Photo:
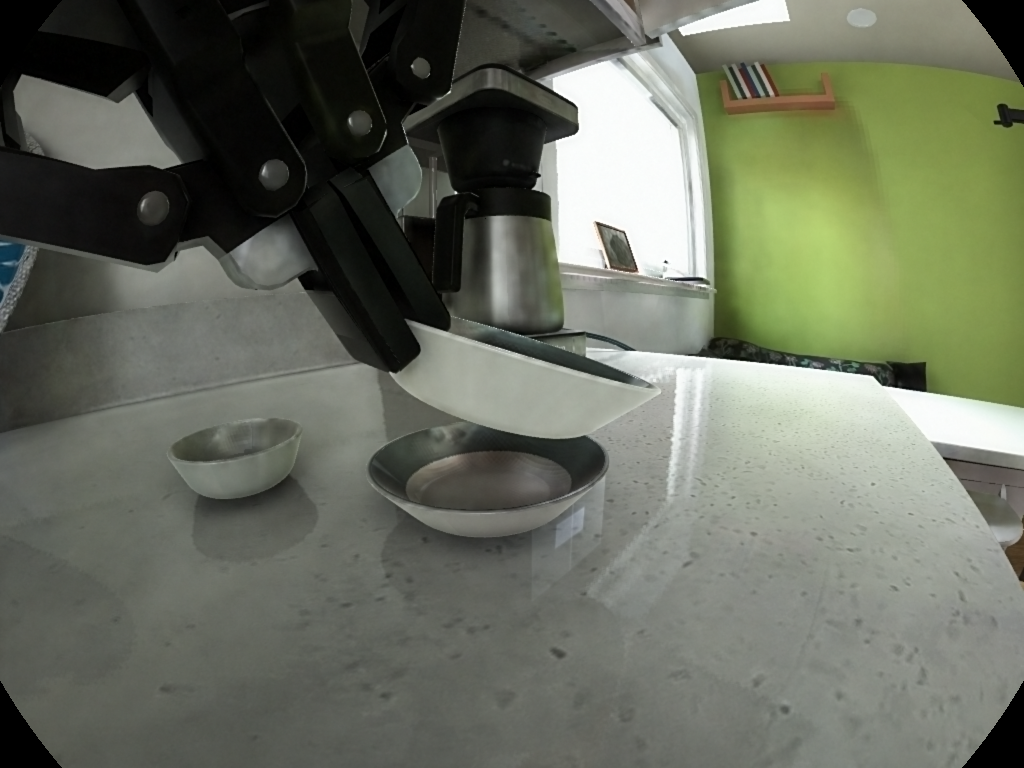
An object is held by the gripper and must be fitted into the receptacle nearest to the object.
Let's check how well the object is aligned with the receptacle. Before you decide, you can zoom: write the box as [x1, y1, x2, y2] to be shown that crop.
[270, 218, 820, 768]
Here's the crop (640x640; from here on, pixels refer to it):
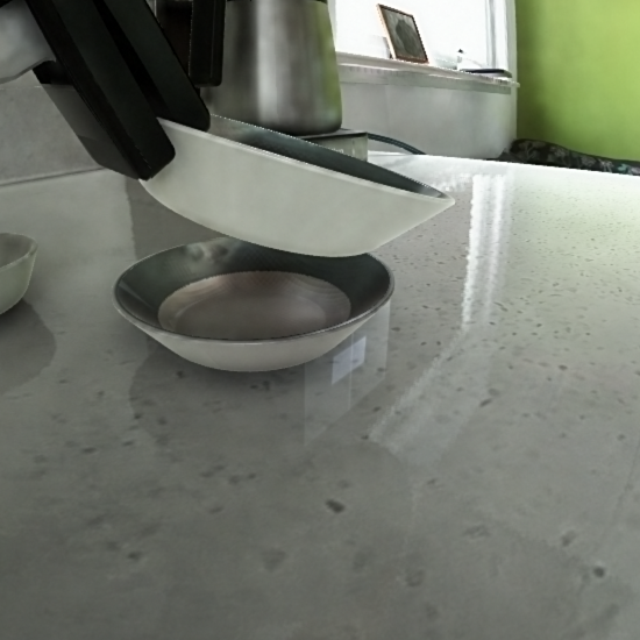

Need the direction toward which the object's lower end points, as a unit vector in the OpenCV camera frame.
[-0.29, 0.94, 0.15]

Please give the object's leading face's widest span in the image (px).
229 px

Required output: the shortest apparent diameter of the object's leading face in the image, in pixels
52 px

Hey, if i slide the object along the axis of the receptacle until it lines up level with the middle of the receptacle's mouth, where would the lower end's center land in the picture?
[259, 310]

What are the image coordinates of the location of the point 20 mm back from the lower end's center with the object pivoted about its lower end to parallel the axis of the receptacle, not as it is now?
[253, 136]

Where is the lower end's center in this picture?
[255, 216]

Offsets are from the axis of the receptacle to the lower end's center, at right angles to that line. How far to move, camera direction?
27.3 mm away from the camera.

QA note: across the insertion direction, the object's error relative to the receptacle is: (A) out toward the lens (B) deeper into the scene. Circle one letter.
A

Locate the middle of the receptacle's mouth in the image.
[252, 274]

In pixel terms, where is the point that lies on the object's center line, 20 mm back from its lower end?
[278, 139]

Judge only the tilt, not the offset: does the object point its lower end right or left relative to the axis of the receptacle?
Left

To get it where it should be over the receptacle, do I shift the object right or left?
left

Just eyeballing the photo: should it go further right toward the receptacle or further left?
It should go further left.

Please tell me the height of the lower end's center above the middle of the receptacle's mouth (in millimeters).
25.9 mm

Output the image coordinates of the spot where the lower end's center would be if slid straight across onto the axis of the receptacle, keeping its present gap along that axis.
[249, 195]

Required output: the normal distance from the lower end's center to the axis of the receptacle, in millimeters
27.3 mm
